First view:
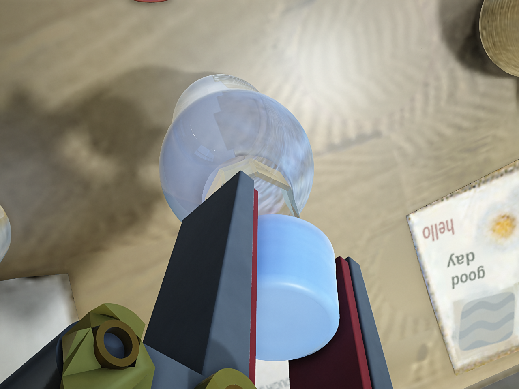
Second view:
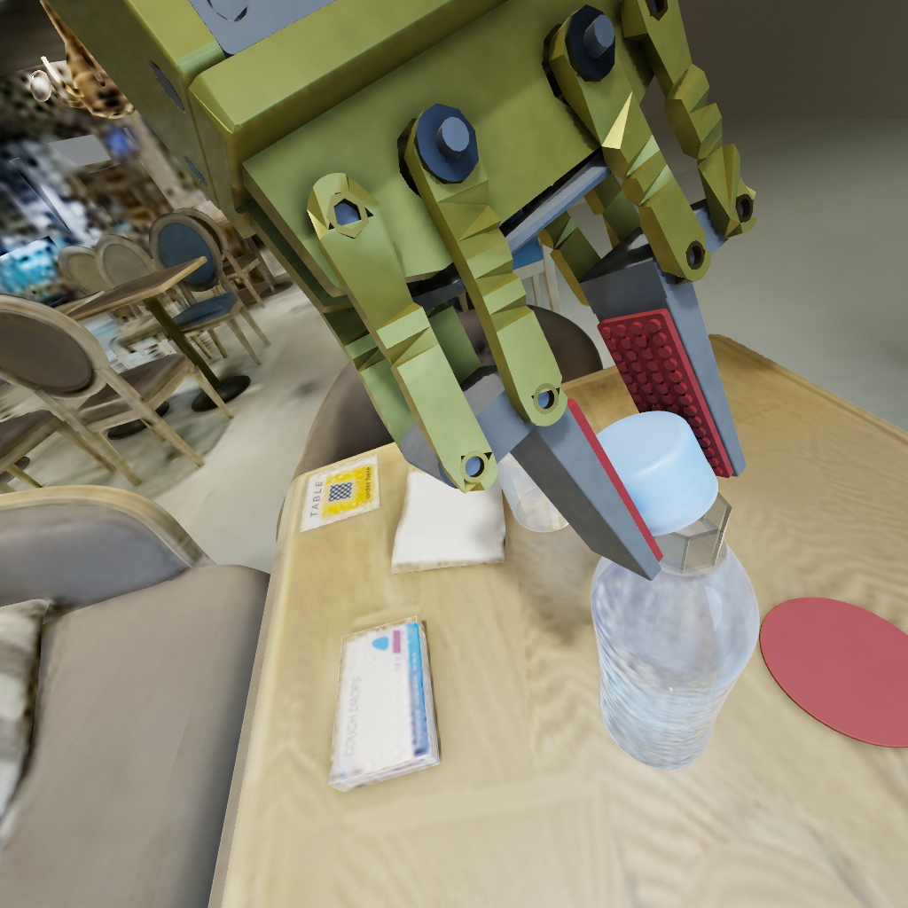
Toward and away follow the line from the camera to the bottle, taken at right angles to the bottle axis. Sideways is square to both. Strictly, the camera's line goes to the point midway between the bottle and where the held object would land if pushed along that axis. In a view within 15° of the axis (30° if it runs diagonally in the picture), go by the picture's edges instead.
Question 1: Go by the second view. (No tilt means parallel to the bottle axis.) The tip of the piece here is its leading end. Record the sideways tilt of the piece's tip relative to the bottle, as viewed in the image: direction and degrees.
Right, 24°

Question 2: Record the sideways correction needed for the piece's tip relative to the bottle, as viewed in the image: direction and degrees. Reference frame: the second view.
Left, 24°

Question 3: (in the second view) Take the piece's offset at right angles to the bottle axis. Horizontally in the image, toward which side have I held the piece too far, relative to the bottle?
The left.

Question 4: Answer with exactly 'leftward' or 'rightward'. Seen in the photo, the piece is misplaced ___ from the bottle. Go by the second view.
leftward

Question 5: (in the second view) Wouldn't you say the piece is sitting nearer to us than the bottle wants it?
Yes

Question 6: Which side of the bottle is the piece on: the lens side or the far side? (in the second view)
the lens side

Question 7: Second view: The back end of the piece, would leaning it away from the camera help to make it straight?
No

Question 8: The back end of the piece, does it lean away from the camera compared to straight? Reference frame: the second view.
Yes
